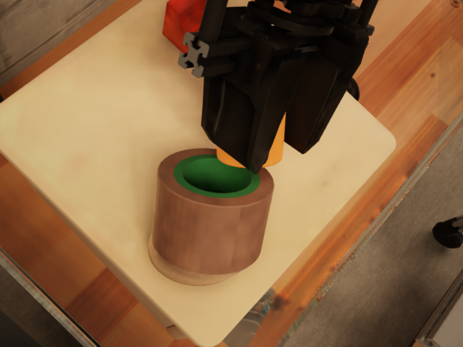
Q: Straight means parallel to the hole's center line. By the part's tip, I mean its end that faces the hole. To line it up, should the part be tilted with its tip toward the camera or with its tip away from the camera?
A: Tilt it 8° with its tip away from the camera.
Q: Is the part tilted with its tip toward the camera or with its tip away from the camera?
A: It's tilted 8° with its tip toward the camera.
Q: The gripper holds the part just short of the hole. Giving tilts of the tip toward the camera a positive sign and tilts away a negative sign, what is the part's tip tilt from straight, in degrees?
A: +8°
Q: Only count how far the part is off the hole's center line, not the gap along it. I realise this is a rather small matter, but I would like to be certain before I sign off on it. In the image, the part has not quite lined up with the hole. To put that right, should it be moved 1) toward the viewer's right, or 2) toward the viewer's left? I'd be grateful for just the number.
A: 2
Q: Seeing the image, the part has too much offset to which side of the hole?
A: The right
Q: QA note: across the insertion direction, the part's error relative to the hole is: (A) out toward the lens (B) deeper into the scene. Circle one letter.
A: B
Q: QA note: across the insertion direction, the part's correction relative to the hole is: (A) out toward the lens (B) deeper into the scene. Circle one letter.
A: A
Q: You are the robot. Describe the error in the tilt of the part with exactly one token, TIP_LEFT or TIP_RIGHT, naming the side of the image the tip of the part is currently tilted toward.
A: TIP_RIGHT
